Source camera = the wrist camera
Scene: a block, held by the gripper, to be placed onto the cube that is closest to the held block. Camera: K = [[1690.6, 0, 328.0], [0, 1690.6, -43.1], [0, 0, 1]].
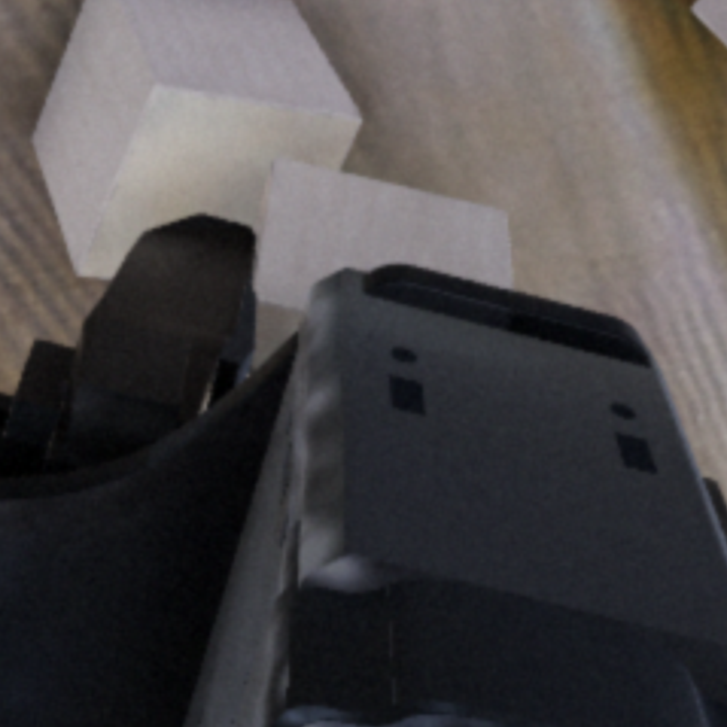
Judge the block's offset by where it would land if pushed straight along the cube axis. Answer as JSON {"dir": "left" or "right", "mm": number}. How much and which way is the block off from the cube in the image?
{"dir": "right", "mm": 11.5}

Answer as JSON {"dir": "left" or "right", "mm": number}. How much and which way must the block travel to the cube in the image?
{"dir": "left", "mm": 11.5}

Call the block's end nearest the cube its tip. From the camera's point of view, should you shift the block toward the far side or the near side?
The near side

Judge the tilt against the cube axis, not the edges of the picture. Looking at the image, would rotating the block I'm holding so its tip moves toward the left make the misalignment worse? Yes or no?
No

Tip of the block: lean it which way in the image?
Left

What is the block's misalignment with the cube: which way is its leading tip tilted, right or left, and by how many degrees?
Right, 19.1 degrees

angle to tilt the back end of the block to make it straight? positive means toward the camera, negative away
-13.4°

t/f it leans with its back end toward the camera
true

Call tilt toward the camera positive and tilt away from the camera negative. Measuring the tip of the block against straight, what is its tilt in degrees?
-13.4°

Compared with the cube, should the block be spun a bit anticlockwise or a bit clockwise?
clockwise

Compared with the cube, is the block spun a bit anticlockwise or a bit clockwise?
anticlockwise
